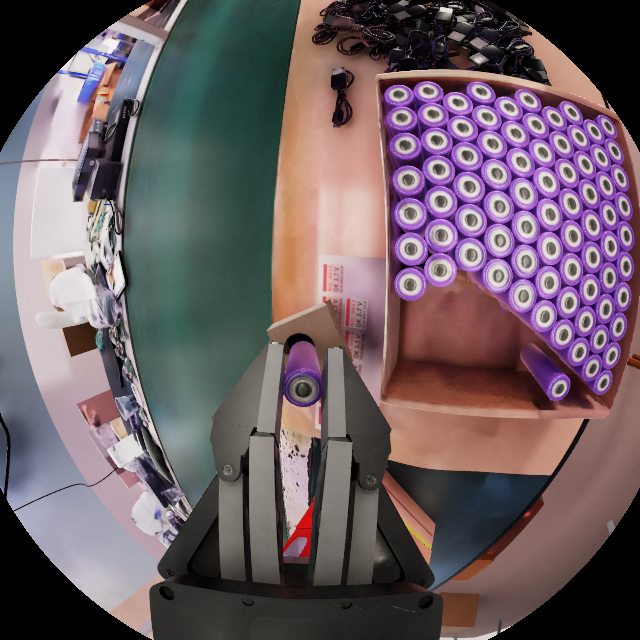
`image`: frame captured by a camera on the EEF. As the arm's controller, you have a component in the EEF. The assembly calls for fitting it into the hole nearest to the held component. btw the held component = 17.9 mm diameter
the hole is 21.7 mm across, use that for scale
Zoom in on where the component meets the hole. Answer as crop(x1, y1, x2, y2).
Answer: crop(270, 310, 370, 410)
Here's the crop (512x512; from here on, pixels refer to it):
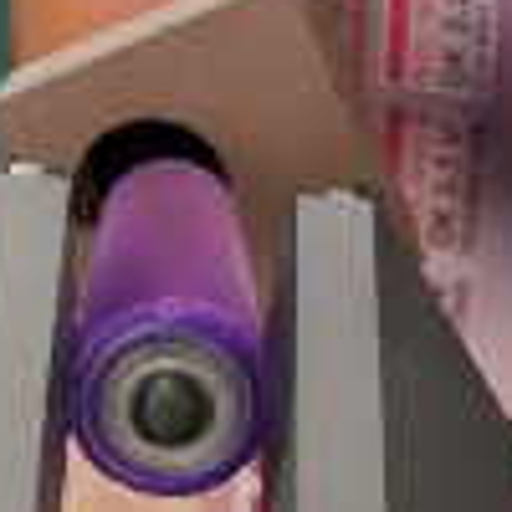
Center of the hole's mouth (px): [150, 196]
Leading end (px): [169, 223]
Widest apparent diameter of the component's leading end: 136 px
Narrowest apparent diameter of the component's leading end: 130 px
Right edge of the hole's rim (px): [230, 195]
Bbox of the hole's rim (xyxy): [71, 118, 230, 272]
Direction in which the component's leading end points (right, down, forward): [-0.06, -0.11, 0.99]
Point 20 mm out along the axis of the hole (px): [147, 235]
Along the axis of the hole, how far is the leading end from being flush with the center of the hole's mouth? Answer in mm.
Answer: Hard to tell when looking along the axis: probably 0 to 9 mm. A side view would help.
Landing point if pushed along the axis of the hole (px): [170, 212]
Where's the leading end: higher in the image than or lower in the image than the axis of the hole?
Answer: Lower
